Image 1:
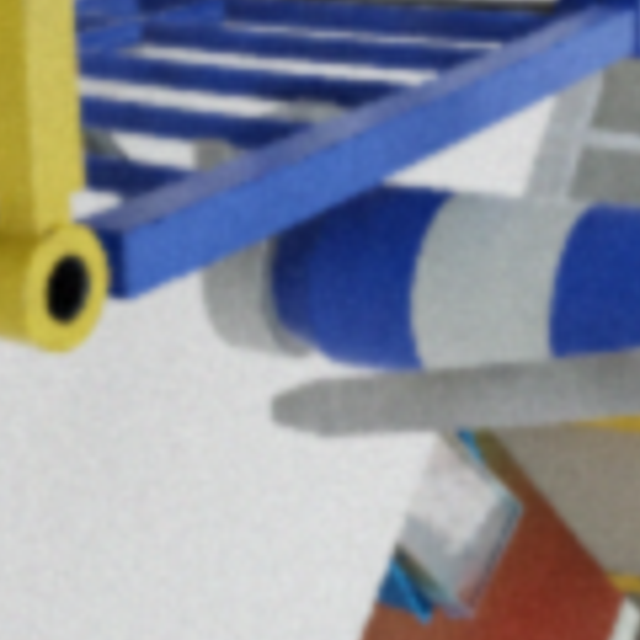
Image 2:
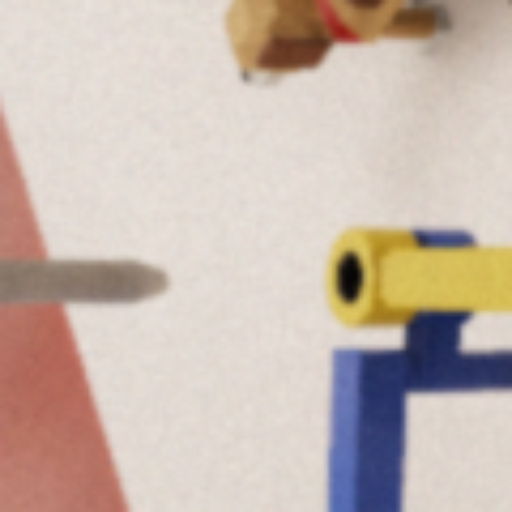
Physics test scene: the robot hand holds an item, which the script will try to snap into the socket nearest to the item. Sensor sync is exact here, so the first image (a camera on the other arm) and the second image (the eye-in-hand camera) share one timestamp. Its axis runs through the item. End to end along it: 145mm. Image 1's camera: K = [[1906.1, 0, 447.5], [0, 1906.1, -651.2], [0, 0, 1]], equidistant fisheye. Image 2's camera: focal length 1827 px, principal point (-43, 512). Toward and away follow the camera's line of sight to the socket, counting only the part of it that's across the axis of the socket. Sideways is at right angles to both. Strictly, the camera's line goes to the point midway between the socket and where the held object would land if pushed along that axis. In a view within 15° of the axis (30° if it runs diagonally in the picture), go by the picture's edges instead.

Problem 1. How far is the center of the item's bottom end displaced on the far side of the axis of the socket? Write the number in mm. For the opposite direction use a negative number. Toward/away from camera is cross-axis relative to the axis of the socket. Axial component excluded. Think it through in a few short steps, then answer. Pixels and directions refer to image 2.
Image 2: leading end at (161, 282), socket at (348, 277)
Image 1: leading end at (281, 409), socket at (68, 289)
Let g be the gap along the axis, d the offset away from image 2's camera, and s the offset downward in image 2
s ≈ 0.5 mm
In image 2 it looks 25.9 mm out along the axis: 0.87 g + 0.49 d = 25.9
In image 1 it looks 8.0 mm across the axis (down is positive): 0.91 d - 0.41 s = 8.0
Solving: g = 24.7 mm, d = 9.0 mm
Answer: +9.0
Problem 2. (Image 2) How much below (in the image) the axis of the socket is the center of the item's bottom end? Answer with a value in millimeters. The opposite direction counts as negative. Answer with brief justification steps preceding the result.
Leading end at (161, 282), socket at (348, 277)
Gap along the axis ≈ 24.7 mm
Pushed straight in, it lands at (317, 281)
Its miss has a component of 3.3 px down in the image
Scale that way ≈ 7.05 px/mm
Offset = 3.3 / 7.05 = 0.5 mm
Answer: +0.5
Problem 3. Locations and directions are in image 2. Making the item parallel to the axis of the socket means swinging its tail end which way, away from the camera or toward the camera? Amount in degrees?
Away, 13°
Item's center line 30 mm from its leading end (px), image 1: (556, 390)
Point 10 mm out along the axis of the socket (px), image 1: (147, 305)
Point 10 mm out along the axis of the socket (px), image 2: (285, 278)
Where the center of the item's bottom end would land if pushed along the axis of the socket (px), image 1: (77, 366)
